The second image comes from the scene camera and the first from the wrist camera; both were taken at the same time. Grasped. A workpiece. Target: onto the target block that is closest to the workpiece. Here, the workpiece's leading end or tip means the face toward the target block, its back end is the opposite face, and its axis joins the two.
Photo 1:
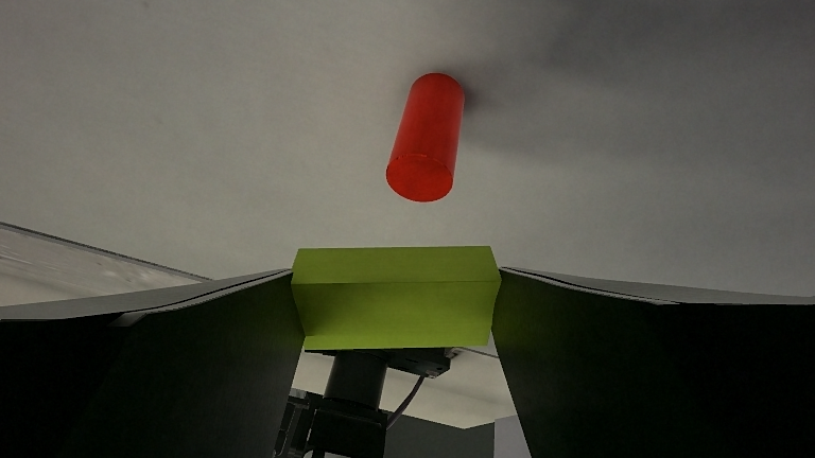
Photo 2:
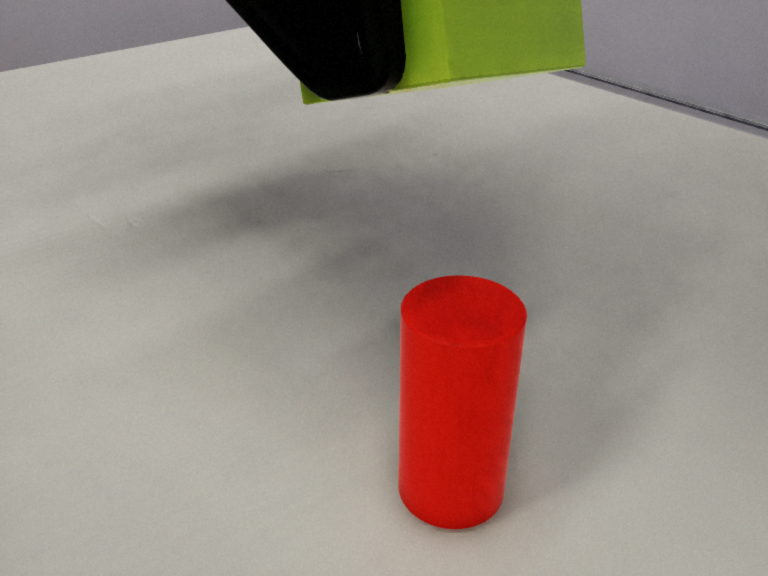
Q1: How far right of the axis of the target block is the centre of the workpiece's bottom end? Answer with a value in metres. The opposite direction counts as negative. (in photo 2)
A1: -0.0033
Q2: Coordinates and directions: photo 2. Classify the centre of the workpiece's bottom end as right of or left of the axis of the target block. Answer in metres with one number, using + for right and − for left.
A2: -0.0033
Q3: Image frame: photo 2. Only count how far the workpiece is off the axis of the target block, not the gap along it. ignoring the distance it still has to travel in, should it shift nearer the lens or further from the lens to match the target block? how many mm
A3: nearer the lens, 1.9 mm
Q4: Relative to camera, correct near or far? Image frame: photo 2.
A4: Near
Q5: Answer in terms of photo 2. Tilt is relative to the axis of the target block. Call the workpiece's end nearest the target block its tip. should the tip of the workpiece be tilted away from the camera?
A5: yes
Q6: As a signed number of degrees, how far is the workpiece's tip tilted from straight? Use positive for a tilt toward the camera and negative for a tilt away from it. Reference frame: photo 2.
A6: +18°
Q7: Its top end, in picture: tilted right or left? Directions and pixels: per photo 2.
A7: left
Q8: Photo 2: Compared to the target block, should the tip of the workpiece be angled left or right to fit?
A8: Left.
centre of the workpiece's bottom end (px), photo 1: (395, 281)
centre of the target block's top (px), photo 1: (418, 180)
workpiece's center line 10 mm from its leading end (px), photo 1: (395, 308)
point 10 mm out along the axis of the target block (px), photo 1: (414, 201)
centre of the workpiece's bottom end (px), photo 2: (458, 84)
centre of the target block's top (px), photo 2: (463, 307)
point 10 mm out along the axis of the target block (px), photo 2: (466, 263)
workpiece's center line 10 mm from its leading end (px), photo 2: (451, 20)
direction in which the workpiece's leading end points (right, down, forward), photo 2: [0.14, 0.96, 0.24]
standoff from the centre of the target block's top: 0.0433 m
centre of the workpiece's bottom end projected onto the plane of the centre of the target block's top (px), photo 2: (446, 301)
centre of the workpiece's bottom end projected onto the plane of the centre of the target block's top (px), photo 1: (419, 173)
